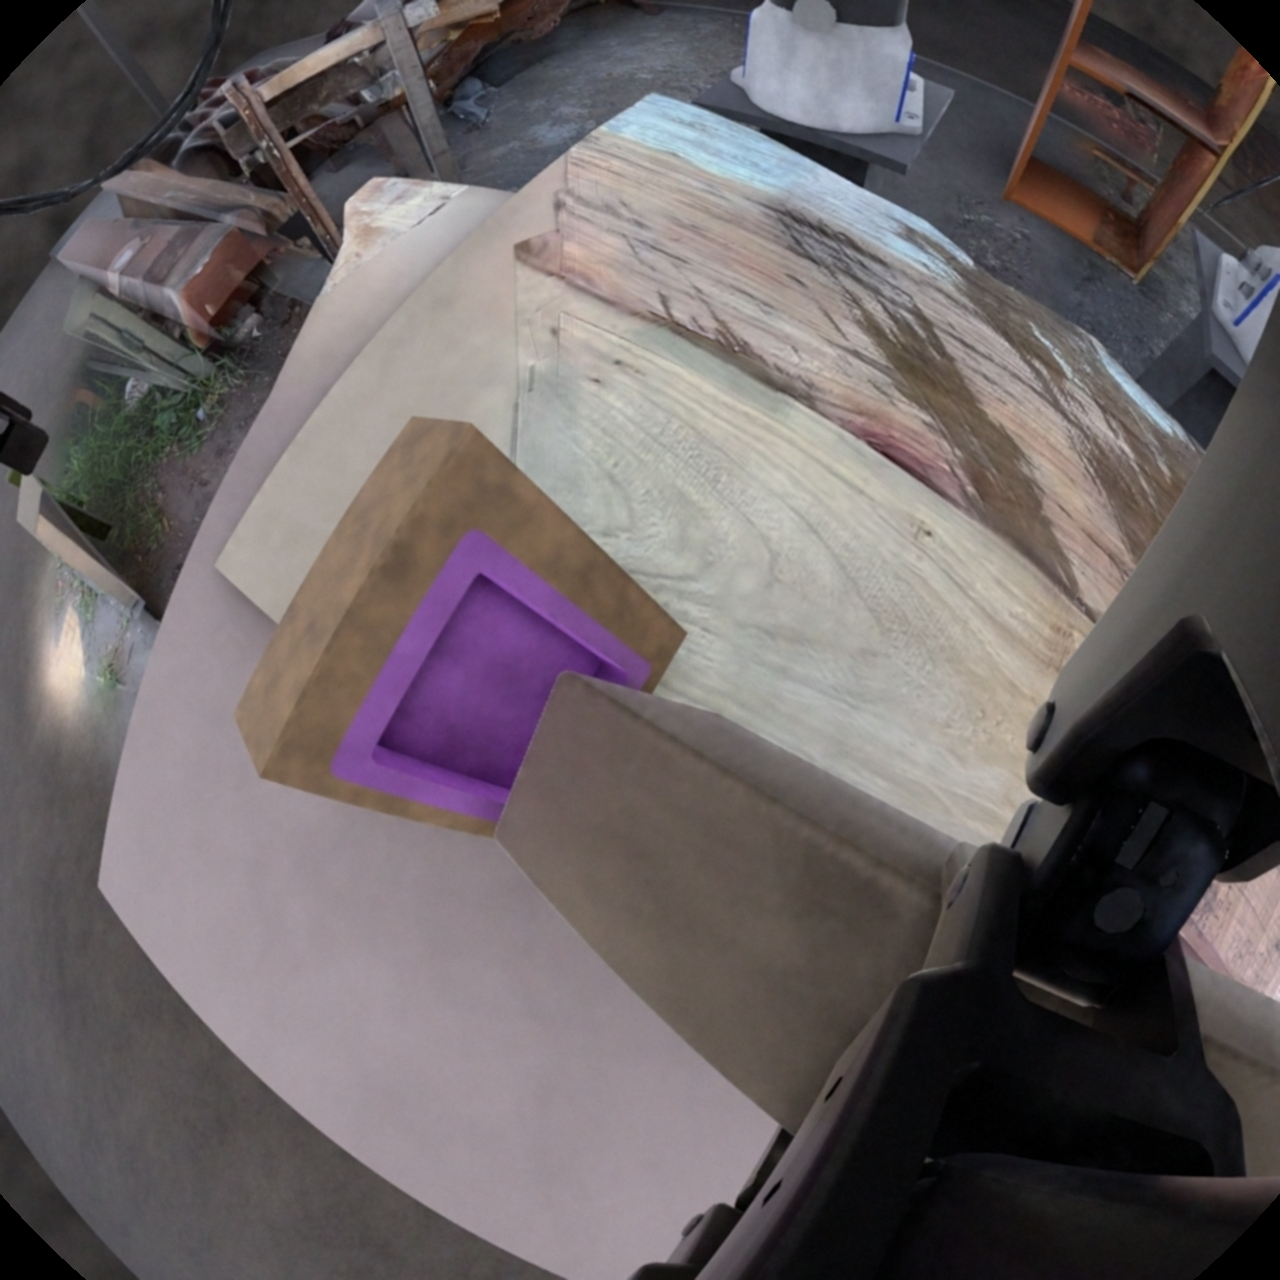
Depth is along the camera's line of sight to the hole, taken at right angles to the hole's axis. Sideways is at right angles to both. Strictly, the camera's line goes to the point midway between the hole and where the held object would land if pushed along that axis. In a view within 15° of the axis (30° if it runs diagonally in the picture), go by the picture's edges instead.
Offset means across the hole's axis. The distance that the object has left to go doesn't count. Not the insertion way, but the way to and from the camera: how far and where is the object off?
30.4 mm too far from the camera
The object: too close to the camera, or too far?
Too far
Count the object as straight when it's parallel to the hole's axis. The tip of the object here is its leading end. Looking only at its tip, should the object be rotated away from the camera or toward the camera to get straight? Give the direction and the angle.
Toward the camera, 8°
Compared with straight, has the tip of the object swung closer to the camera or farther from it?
farther
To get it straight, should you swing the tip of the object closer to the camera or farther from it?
closer
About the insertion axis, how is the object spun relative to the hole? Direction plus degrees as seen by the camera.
CCW 12°
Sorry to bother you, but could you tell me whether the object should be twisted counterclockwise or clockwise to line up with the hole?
Clockwise
